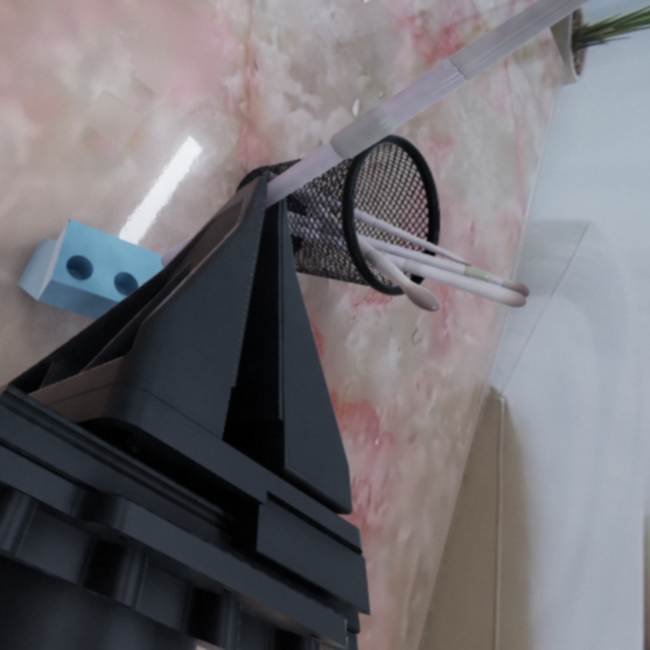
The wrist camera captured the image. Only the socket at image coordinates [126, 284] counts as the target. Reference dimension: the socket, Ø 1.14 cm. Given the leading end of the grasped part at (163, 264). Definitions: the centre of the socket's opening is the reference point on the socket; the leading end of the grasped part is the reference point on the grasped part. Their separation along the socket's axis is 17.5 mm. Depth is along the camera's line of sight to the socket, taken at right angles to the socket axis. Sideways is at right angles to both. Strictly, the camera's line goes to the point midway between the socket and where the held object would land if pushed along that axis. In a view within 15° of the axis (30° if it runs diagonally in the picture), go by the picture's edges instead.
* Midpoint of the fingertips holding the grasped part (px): (260, 195)
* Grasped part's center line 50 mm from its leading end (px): (259, 201)
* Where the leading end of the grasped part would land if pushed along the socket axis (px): (144, 284)
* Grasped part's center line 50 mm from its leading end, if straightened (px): (239, 185)
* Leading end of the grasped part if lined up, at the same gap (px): (145, 262)
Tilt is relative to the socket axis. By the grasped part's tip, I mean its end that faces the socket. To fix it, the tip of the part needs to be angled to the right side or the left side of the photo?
It needs to be angled to the right side.
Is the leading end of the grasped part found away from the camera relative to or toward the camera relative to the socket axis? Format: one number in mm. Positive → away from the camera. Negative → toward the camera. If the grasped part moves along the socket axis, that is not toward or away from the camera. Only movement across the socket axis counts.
7
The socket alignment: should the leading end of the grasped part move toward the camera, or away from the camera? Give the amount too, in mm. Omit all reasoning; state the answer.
Toward, 7 mm
